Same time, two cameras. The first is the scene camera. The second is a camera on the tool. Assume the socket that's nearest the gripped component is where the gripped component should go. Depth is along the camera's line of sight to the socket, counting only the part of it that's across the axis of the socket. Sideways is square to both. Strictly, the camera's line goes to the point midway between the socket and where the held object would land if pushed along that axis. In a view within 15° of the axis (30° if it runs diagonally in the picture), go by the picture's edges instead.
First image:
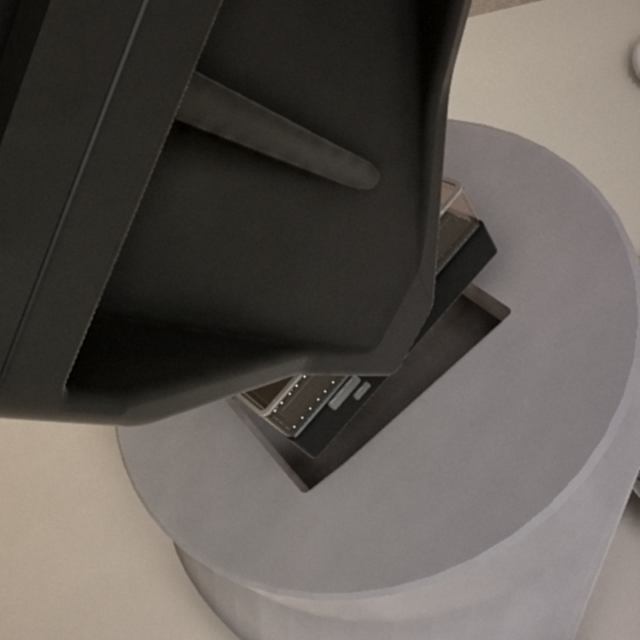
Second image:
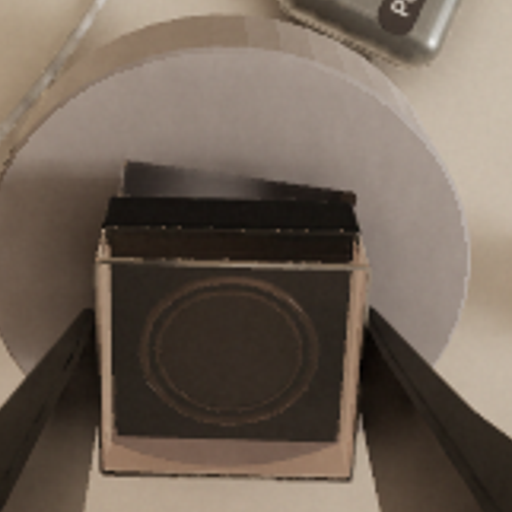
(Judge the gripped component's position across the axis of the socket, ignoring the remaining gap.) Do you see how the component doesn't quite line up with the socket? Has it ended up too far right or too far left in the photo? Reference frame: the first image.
It's ended up too far right.
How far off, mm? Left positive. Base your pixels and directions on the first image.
-2.2 mm
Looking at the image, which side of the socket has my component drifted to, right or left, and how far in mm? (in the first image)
Right, 2.2 mm
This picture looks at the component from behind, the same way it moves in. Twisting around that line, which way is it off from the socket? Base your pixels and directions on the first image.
Counterclockwise.
